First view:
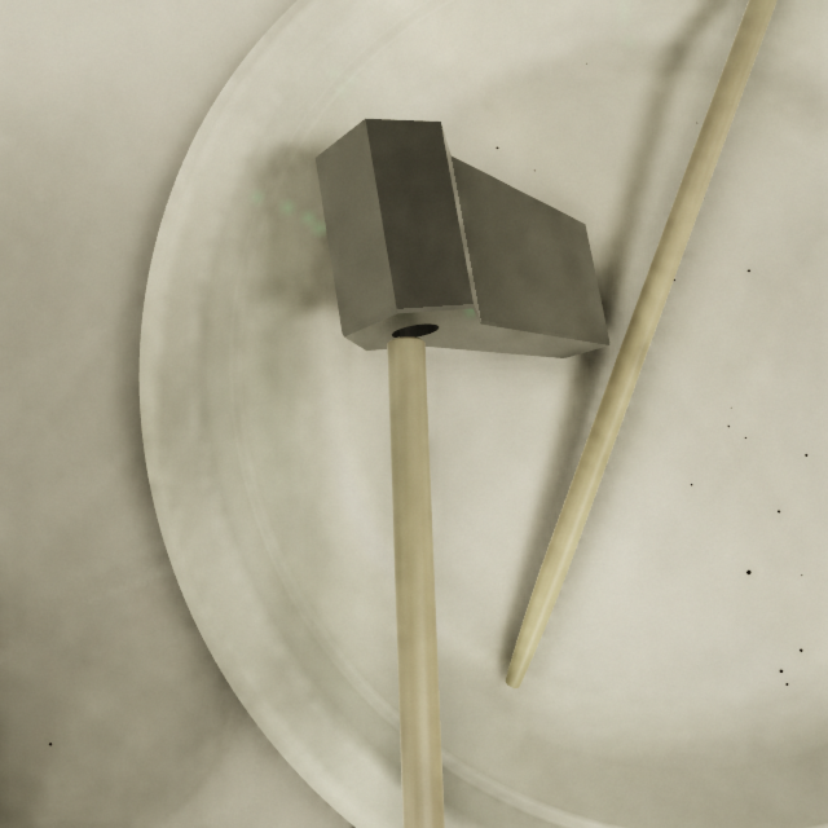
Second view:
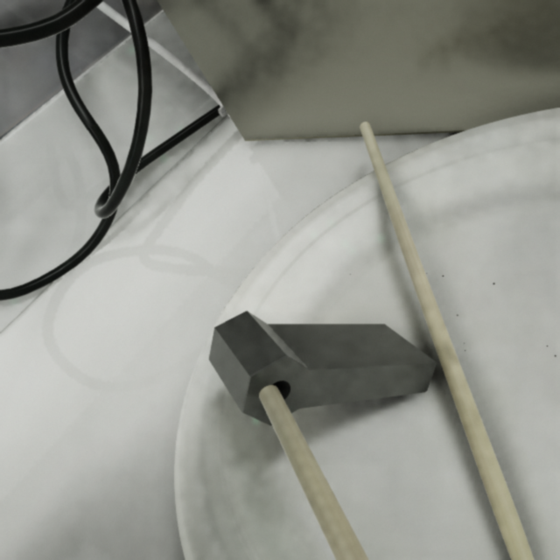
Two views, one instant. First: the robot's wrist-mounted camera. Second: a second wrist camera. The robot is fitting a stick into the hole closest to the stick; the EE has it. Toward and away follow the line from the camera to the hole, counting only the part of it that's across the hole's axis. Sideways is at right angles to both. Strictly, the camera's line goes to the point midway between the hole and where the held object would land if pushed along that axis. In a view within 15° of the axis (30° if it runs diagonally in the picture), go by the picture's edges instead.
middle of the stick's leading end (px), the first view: (406, 340)
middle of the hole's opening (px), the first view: (415, 331)
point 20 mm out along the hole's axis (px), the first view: (437, 460)
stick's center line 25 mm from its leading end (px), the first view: (412, 515)
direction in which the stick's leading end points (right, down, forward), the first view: [-0.04, -0.99, 0.11]
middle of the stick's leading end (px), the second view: (268, 392)
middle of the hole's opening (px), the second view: (278, 392)
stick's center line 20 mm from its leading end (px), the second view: (295, 447)
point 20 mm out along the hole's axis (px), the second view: (314, 438)
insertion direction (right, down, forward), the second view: [-0.44, -0.38, 0.82]
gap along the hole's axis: 2.4 mm
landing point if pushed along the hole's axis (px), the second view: (264, 387)
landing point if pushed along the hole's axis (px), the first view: (403, 324)
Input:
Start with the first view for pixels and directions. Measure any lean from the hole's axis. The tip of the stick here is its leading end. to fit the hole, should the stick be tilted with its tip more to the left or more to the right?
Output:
left
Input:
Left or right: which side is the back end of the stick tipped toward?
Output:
Left
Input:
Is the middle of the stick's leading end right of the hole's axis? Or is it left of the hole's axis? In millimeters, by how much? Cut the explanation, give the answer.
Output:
1.6 mm left
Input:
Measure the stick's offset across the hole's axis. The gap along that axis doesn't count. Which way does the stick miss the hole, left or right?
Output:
left
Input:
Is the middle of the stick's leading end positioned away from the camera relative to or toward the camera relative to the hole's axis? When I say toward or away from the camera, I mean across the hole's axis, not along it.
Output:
toward
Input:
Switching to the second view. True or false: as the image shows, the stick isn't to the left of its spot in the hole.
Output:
False
